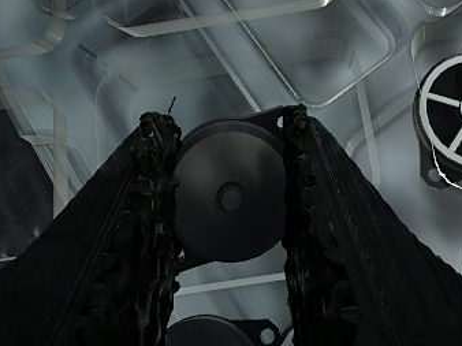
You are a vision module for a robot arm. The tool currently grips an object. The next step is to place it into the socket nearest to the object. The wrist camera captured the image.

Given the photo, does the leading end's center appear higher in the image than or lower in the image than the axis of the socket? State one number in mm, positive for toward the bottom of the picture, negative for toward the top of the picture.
7.9
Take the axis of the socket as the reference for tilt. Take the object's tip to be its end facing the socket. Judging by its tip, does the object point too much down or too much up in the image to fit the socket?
up
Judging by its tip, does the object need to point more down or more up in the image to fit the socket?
down
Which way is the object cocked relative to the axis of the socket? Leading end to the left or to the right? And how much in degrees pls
left, 9.0°
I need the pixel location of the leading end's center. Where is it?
(231, 184)
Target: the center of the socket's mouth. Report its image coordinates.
(235, 133)
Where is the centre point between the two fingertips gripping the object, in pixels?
(231, 149)
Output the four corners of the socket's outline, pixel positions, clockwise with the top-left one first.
(98, 71), (355, 29), (389, 203), (104, 246)
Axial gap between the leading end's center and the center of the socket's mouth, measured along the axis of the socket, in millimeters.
Hard to tell when looking along the axis: roughly 2 to 14 mm. A look from the side would settle it.
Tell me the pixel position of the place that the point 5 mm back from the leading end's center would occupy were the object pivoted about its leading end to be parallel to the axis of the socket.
(225, 180)
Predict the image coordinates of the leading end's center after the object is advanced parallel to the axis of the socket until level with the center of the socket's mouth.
(236, 187)
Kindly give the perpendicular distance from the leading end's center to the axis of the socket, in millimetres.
7.9 mm
